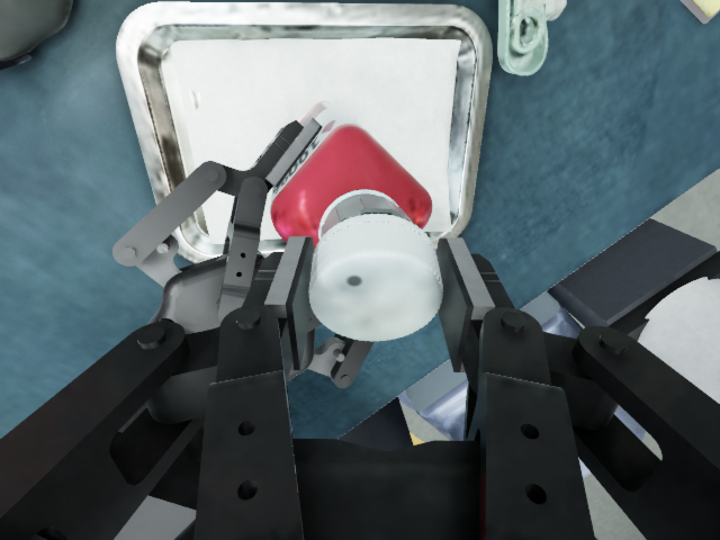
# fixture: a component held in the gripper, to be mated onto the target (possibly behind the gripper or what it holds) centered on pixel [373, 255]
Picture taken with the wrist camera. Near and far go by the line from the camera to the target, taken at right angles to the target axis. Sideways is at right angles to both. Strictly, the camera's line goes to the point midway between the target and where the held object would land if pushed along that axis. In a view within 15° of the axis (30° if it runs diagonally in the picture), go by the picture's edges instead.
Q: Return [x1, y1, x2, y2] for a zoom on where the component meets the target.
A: [260, 180, 450, 370]
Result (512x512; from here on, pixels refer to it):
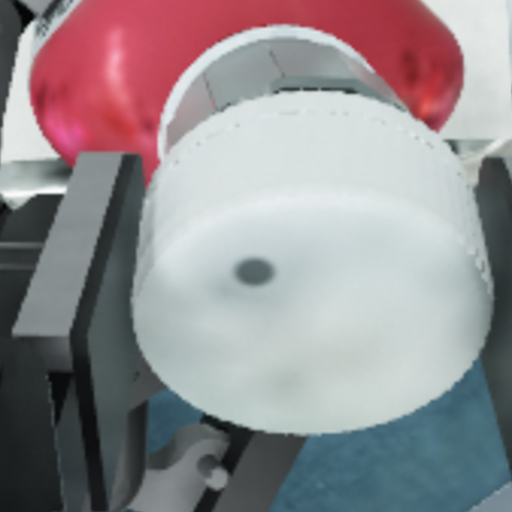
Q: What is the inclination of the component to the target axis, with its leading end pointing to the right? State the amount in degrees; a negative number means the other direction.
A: 13
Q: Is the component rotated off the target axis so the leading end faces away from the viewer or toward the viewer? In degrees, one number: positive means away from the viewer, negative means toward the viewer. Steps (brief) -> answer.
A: Leading end at (307, 224)
10 mm back along its center line: (310, 282)
If it were straight, that would be at (324, 264)
The difference has a component of 13.2 px away from the viewer
At about 7.27 px/mm, that's 13.2 / 7.27 = 1.8 mm
Its rear end leans asin(1.8 / 10) = 10° that way, so its leading end points toward the viewer
Final answer: -10
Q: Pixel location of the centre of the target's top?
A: (304, 203)
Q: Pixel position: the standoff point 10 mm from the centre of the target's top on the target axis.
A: (320, 240)
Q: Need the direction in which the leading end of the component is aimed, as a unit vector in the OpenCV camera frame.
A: [0.00, -0.68, 0.73]
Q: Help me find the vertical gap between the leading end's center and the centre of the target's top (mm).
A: 6.0 mm
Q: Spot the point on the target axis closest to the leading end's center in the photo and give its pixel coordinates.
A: (313, 225)
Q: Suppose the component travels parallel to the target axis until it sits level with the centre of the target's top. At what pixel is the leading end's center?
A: (299, 203)
